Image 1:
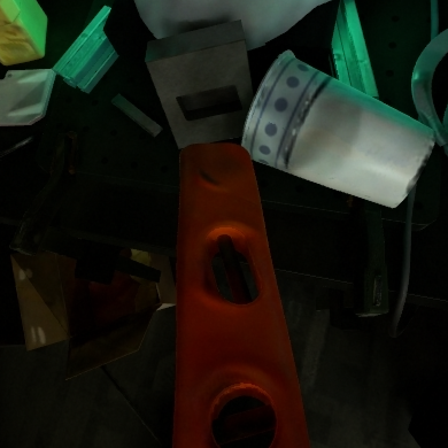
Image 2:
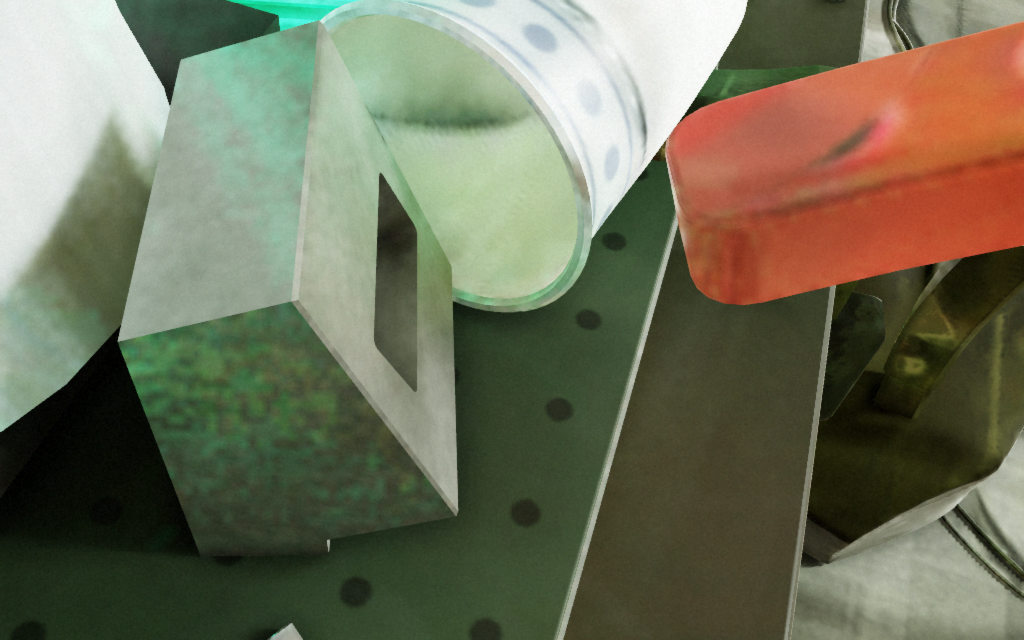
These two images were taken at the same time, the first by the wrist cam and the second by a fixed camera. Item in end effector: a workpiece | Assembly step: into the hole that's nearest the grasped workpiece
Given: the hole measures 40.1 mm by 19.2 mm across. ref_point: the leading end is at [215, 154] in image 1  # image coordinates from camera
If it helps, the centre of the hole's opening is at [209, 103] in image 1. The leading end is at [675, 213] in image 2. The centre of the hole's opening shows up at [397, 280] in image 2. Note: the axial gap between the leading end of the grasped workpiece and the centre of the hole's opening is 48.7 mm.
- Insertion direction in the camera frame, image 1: [-0.07, -0.78, 0.62]
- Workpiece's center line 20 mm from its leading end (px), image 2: [798, 184]
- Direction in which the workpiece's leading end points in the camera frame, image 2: [-0.96, 0.22, 0.18]
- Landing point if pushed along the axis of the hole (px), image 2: [398, 278]
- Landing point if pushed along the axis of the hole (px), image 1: [210, 103]

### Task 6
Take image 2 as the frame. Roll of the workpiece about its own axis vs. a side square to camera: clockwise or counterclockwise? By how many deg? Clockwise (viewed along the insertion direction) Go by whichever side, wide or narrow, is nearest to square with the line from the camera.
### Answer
Counterclockwise, 35 degrees

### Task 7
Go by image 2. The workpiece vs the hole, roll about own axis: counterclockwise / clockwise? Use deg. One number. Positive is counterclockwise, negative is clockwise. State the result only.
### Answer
-13

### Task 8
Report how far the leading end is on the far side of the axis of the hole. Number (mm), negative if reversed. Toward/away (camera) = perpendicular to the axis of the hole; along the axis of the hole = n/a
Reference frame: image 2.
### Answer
1

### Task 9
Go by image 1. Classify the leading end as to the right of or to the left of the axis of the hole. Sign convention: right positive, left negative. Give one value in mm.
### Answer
1
